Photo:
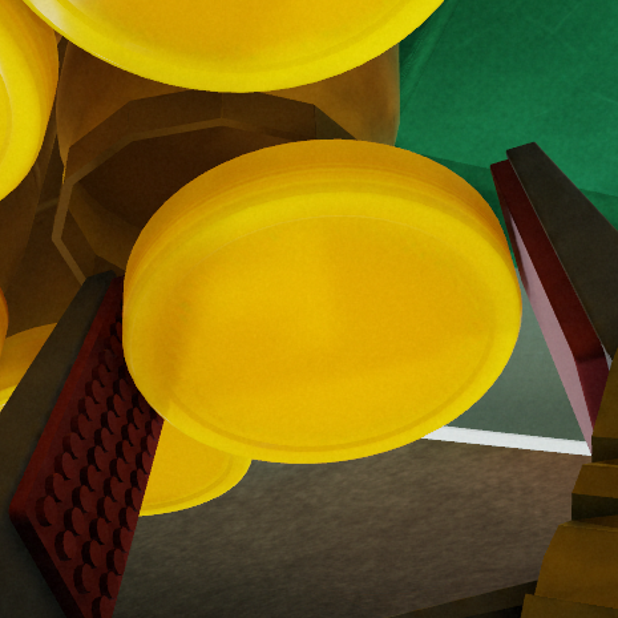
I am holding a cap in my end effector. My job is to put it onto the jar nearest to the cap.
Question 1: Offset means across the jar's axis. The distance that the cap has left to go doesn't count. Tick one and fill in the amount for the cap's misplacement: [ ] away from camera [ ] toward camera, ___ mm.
Away from camera, 2 mm

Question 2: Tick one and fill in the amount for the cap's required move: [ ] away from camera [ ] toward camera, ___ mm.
Toward camera, 2 mm

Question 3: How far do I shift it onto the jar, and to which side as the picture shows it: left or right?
15 mm to the left

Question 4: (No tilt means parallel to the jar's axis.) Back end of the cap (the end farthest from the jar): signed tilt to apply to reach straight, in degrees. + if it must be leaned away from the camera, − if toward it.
9°

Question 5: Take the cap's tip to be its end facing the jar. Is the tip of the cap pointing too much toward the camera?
No

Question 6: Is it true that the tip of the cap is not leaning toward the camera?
Yes

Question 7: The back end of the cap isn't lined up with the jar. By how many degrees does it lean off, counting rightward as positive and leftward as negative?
+2°
